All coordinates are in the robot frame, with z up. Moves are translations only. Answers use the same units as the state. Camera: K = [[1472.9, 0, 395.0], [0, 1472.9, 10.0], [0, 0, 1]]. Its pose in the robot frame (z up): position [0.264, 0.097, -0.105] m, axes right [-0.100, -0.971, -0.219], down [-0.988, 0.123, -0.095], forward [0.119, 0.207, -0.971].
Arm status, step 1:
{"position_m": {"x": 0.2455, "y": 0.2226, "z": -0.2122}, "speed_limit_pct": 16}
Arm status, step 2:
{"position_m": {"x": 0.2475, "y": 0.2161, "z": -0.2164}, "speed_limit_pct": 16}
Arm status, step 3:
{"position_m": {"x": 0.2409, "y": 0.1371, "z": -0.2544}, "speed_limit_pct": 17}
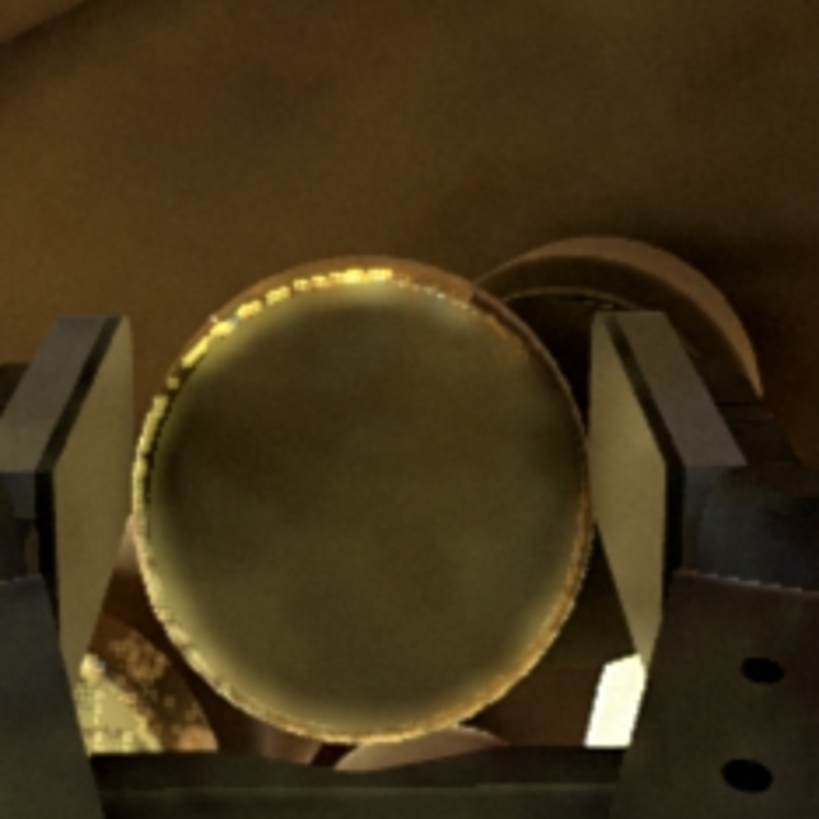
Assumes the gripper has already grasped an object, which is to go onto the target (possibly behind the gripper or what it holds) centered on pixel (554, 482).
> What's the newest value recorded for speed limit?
17%
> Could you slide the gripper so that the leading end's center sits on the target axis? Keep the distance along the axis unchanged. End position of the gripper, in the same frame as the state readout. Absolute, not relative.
{"x": 0.2370, "y": 0.1175, "z": -0.2544}
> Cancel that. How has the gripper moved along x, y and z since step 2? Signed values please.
{"x": -0.0066, "y": -0.0790, "z": -0.0380}
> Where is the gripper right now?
{"x": 0.2409, "y": 0.1371, "z": -0.2544}
